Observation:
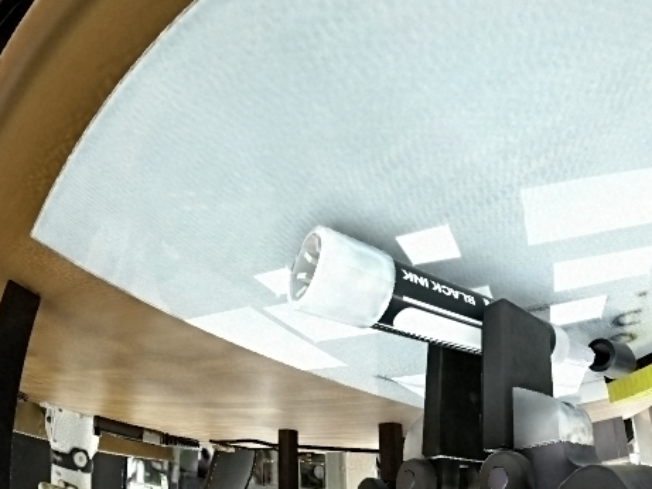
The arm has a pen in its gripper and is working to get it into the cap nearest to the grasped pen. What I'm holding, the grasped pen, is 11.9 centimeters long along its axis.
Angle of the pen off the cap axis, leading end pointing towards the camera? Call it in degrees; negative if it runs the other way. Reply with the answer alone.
1
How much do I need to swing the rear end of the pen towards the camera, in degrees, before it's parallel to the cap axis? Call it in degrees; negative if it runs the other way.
1
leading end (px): [585, 357]
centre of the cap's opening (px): [599, 355]
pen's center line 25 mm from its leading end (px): [555, 348]
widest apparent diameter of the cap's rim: 23 px
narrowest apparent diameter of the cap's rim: 20 px
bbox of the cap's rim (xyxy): [589, 343, 609, 366]
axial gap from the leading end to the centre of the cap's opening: 12.5 mm
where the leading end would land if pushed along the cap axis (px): [597, 360]
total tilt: 1°
